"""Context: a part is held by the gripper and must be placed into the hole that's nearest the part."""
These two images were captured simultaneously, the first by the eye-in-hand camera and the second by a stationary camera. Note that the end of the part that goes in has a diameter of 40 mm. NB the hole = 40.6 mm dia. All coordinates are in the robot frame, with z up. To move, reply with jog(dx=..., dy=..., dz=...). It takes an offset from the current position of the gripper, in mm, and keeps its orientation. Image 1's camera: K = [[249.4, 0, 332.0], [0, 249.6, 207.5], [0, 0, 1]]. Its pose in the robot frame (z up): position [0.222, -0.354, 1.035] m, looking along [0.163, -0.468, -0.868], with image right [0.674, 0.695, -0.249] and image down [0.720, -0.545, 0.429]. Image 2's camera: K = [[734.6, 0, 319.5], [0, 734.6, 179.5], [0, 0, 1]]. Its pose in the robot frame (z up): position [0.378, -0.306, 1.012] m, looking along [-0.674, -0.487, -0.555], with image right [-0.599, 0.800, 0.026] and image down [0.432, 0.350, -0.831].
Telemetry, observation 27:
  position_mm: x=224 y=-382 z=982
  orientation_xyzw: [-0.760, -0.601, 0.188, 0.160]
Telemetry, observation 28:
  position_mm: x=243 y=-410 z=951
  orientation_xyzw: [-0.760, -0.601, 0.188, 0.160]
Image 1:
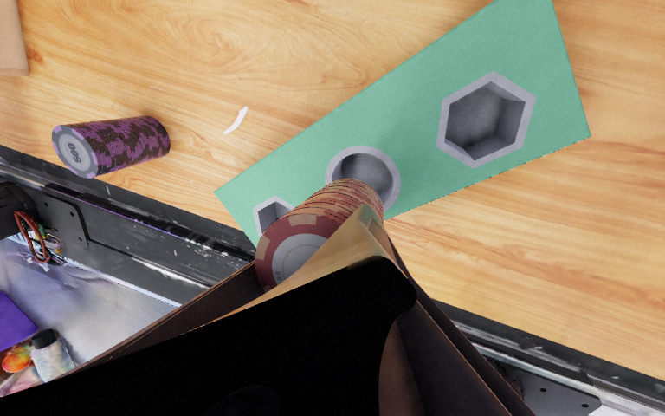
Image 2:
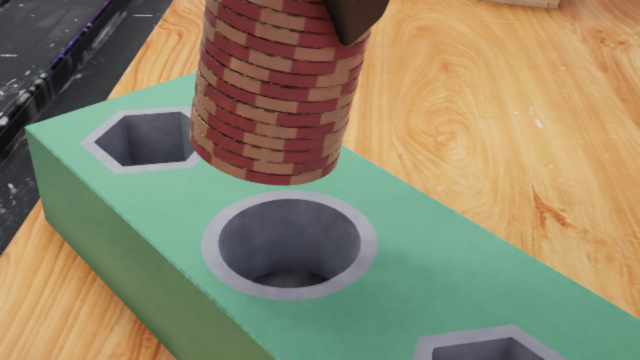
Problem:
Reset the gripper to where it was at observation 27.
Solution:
jog(dx=-19, dy=28, dz=31)
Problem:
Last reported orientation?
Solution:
[-0.760, -0.601, 0.188, 0.160]
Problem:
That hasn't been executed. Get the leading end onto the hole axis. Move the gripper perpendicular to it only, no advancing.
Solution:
jog(dx=-3, dy=6, dz=0)
